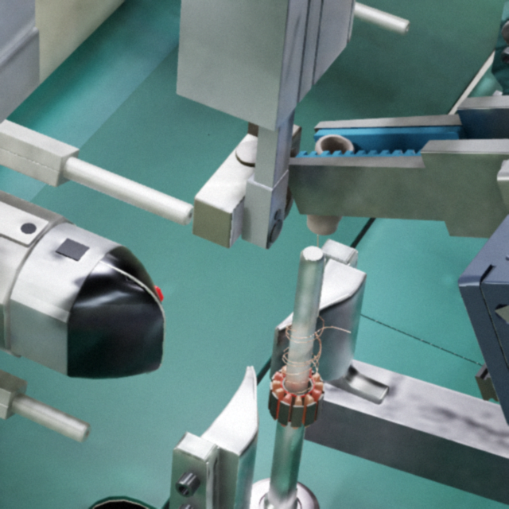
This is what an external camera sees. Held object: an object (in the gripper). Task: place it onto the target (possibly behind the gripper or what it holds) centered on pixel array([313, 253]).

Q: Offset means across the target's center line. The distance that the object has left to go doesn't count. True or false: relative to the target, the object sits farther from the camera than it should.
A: False
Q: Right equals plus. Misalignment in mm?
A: 1.6 mm
